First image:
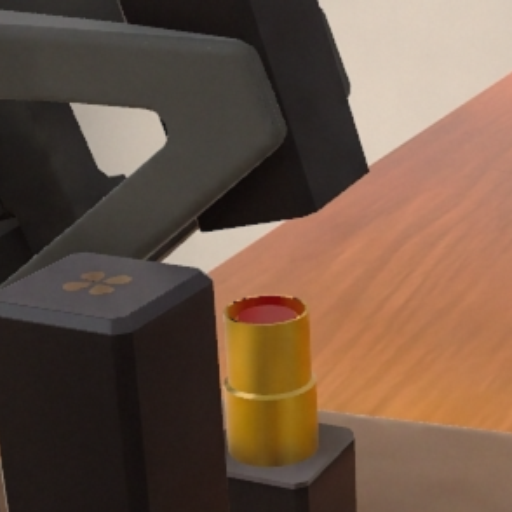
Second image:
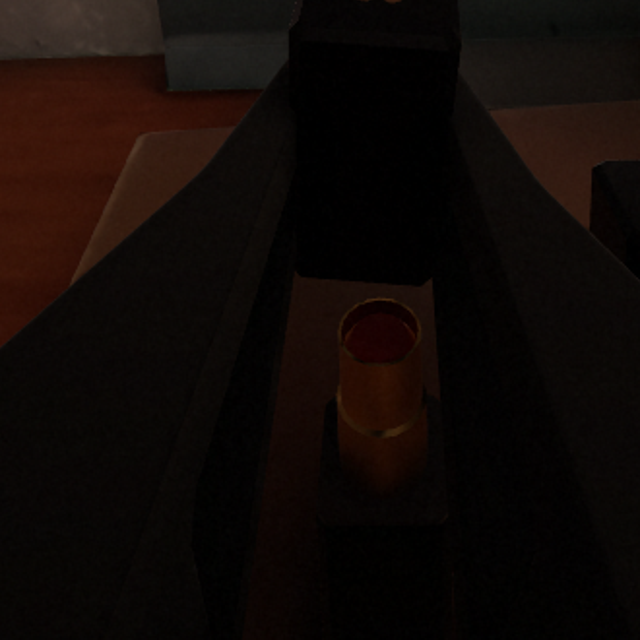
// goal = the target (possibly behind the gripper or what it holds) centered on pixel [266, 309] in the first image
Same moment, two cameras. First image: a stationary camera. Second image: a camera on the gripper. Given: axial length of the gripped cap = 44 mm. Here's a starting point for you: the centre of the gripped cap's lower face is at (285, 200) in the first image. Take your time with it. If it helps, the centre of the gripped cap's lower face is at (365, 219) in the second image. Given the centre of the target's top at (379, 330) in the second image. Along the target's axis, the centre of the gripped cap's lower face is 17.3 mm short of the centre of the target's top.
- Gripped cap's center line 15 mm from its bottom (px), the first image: (253, 103)
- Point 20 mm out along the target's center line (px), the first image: (259, 183)
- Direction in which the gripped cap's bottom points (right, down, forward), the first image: [0.27, 0.90, 0.36]
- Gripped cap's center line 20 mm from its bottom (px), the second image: (370, 124)
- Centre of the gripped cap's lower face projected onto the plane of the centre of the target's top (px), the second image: (368, 313)
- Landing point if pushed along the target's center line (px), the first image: (290, 308)

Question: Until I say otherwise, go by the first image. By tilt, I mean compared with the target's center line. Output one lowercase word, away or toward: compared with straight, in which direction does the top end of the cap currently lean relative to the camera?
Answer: away

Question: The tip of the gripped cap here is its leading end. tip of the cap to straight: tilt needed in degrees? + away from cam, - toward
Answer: +3°

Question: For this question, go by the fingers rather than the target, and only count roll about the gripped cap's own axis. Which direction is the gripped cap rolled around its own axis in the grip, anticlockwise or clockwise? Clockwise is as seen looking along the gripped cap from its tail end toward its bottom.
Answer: Clockwise

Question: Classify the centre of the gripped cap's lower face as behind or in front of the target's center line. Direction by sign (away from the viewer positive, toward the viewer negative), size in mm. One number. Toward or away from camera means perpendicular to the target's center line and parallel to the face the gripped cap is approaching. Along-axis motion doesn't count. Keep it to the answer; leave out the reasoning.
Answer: 0

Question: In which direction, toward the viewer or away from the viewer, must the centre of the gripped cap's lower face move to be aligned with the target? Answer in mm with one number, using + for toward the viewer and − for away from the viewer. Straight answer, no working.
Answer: 0

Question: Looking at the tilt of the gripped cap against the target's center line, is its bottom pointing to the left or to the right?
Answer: Right

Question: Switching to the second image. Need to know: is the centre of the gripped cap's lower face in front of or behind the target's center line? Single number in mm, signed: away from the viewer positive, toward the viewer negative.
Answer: +3

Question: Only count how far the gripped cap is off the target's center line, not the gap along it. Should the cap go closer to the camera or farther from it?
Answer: Closer
